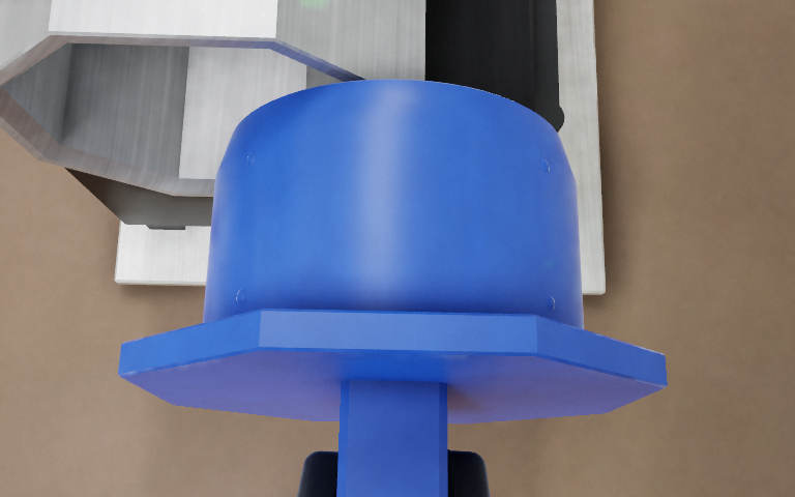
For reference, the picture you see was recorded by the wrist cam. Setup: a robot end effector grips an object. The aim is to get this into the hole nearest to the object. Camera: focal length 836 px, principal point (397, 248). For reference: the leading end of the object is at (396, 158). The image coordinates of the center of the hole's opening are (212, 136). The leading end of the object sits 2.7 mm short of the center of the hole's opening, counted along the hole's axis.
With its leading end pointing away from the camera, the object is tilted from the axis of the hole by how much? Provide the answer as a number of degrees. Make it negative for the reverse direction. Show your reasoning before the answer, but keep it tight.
If it were straight, the object would be seen about 70° from end-on
It's seen about 66° from end-on
Its back end leans 70 - 66 = 4° toward the camera, so its leading end points away from the camera
Answer: 4
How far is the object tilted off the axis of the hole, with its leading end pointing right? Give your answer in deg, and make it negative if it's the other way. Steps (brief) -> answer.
Leading end at (396, 158)
30 mm back along its center line: (392, 373)
If it were straight, that would be at (392, 375)
The difference has a component of 1.8 px left
At about 7.67 px/mm, that's 1.8 / 7.67 = 0.2 mm
Its back end leans asin(0.2 / 30) = 0° that way
Answer: 0
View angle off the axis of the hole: 69 deg
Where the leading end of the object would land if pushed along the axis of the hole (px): (396, 140)
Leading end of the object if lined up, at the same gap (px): (210, 155)
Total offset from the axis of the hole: 25.8 mm
